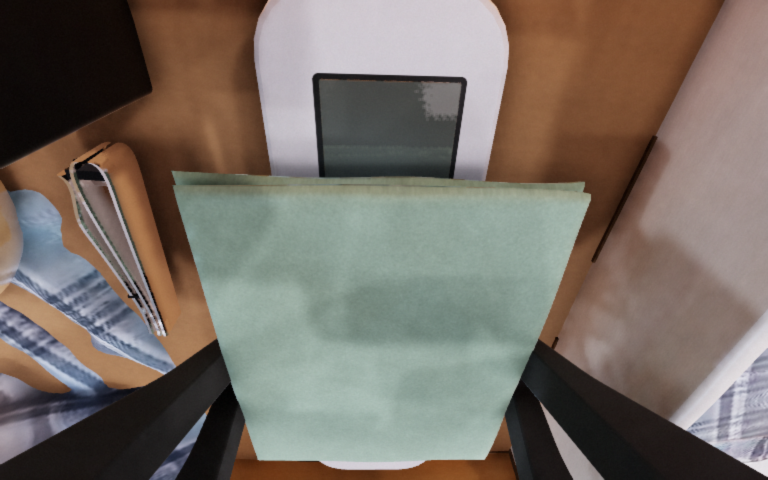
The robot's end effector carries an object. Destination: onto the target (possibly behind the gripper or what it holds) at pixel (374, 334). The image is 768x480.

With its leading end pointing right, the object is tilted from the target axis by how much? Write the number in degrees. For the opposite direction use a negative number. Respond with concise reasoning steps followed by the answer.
Leading end at (377,345)
10 mm back along its center line: (377,380)
If it were straight, that would be at (376,380)
The difference has a component of 0.2 px right
At about 4.29 px/mm, that's 0.2 / 4.29 = 0.0 mm
Its rear end leans asin(0.0 / 10) = 0° that way
Answer: 0
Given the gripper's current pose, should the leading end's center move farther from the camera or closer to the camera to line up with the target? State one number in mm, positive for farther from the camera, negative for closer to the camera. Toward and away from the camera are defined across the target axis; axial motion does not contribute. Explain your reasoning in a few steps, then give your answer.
Leading end at (377,345), target at (374,334)
Gap along the axis ≈ 1.4 mm
Pushed straight on, it lands at (377,341)
Its miss has a component of 7.3 px farther from the camera
Scale that way ≈ 2.63 px/mm
Offset = 7.3 / 2.63 = 2.8 mm
Answer: -2.8
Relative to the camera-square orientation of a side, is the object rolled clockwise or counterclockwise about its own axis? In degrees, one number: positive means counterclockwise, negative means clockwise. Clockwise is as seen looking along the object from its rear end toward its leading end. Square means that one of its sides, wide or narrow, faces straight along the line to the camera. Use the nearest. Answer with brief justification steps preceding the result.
Across its leading end, its midline runs from (233,344) to (517,347)
Square to the camera, that would run from (234,346) to (518,345)
So it's rolled about 1° clockwise
Answer: -1
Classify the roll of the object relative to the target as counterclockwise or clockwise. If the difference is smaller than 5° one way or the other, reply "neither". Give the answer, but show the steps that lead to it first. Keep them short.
Across its leading end, its midline runs from (233,344) to (517,347)
Matched to the target, that would run from (233,344) to (517,347)
So it's rolled about 0°
Answer: neither
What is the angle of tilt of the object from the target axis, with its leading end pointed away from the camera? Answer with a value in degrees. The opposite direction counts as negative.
-1
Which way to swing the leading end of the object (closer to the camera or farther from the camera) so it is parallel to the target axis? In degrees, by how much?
1° farther
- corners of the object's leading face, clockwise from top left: (179,167), (580,177), (482,441), (263,440)
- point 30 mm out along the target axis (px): (373,456)
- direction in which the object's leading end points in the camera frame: [-0.01, -0.60, 0.80]
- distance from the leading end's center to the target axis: 2.8 mm
